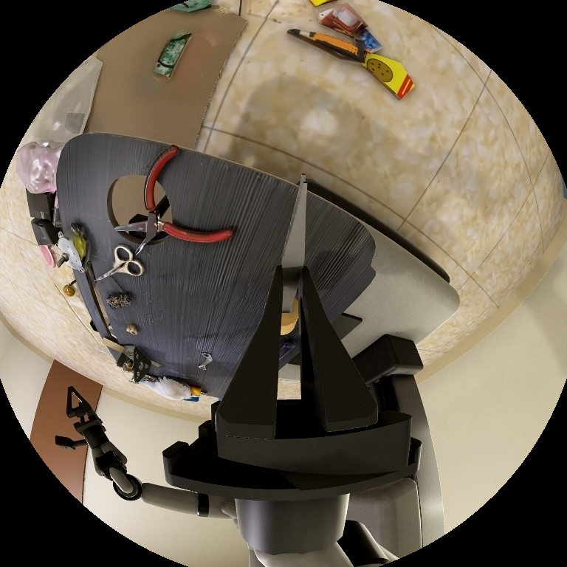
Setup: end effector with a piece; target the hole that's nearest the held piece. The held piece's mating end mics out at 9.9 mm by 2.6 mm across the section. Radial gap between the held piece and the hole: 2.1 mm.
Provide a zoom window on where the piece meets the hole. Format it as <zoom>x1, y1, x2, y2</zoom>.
<zoom>230, 260, 330, 360</zoom>
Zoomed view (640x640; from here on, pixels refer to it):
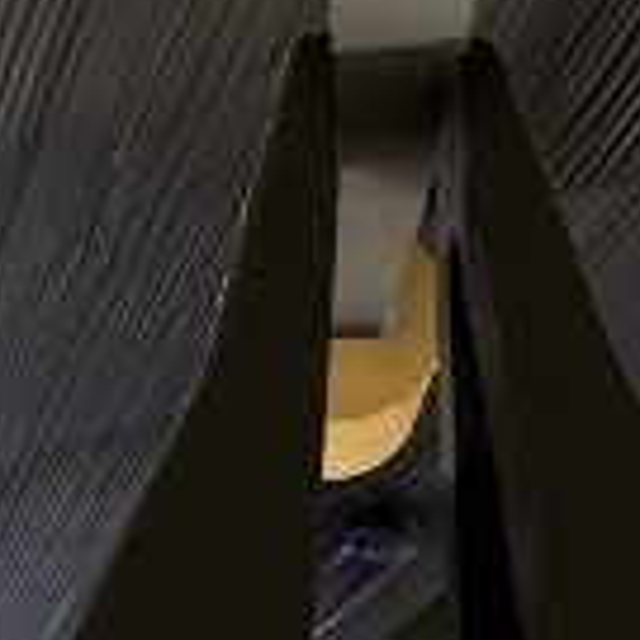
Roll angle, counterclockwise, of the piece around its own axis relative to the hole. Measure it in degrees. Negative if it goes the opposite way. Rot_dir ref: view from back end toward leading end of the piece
2
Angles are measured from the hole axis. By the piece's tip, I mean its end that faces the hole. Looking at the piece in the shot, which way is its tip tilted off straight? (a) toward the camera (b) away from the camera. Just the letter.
a
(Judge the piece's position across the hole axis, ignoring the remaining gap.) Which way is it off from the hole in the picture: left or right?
Right
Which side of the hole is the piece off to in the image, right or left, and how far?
Right, 3 mm
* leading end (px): (356, 312)
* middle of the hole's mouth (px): (333, 312)
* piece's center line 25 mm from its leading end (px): (367, 231)
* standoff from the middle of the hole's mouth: 1 mm
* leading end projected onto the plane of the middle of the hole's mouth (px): (355, 314)
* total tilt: 4 degrees
